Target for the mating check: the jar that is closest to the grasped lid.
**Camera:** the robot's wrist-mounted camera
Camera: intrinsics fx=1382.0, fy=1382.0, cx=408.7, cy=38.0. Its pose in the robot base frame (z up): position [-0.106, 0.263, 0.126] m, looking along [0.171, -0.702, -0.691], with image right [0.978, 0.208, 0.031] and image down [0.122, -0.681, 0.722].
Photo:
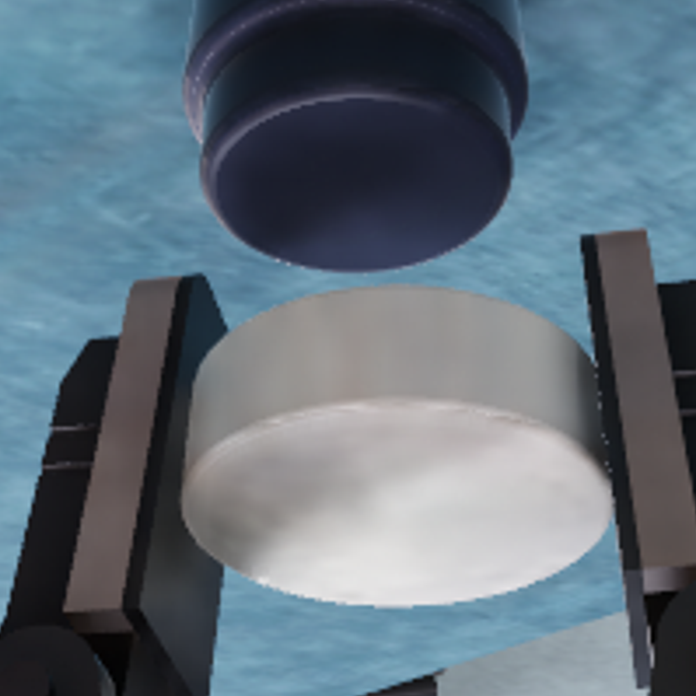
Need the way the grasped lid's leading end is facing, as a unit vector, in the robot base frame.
[0.03, -0.02, -1.00]
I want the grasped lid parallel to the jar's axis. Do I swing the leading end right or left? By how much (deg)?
Left, 1°
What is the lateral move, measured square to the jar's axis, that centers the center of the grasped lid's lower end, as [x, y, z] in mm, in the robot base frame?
[-4.3, 1.8, 0.0]
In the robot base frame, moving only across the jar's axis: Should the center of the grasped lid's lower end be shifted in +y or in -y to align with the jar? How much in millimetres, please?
+y, 1.8 mm
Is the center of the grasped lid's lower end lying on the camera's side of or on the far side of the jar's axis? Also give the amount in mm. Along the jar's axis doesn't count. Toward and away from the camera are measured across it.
Far side, 2.7 mm
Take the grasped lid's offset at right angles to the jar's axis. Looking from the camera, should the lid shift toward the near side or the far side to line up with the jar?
Near side
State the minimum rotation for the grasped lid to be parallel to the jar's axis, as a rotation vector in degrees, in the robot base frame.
[1, 2, 0]
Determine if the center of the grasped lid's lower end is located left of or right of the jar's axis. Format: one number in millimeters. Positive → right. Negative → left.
+3.8
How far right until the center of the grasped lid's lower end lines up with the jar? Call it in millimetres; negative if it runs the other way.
-3.8
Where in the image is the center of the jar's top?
(357, 191)
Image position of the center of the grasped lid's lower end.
(397, 398)
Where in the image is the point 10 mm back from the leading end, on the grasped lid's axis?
(397, 493)
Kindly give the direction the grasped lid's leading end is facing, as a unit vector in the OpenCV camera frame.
[-0.01, -0.71, 0.71]
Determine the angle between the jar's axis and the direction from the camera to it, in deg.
53°
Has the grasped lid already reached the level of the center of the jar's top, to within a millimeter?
No
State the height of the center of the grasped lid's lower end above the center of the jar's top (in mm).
23.7 mm
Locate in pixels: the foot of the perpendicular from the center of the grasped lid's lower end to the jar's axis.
(358, 385)
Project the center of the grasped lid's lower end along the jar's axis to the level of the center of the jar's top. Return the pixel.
(392, 205)
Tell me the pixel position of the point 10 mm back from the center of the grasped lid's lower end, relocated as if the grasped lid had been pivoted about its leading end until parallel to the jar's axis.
(400, 494)
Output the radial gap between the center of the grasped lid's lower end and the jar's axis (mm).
4.7 mm
